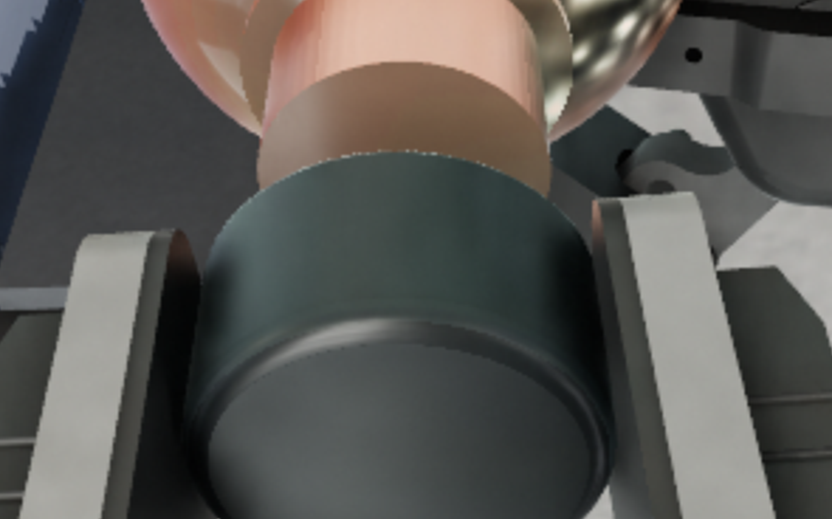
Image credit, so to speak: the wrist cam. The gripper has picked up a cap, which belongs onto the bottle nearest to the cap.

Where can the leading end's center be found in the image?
(399, 301)
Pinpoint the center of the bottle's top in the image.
(403, 178)
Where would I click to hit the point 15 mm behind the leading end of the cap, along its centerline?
(397, 456)
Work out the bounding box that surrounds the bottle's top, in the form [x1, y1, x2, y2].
[257, 61, 551, 279]
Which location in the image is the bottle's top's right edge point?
(552, 182)
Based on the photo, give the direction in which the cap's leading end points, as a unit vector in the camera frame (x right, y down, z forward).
[0.03, -0.66, 0.75]
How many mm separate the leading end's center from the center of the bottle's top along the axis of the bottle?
13.8 mm
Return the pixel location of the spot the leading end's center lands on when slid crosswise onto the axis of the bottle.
(401, 298)
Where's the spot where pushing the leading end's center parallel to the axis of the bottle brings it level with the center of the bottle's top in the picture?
(402, 182)
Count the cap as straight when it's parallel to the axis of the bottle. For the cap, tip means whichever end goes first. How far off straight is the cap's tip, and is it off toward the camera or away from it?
2°, away from the camera
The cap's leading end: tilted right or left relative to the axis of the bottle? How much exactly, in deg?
left, 1 deg
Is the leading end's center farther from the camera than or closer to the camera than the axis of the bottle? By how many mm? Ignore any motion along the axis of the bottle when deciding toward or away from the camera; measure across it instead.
farther, 0.4 mm
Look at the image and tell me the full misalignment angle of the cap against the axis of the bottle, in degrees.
3 deg
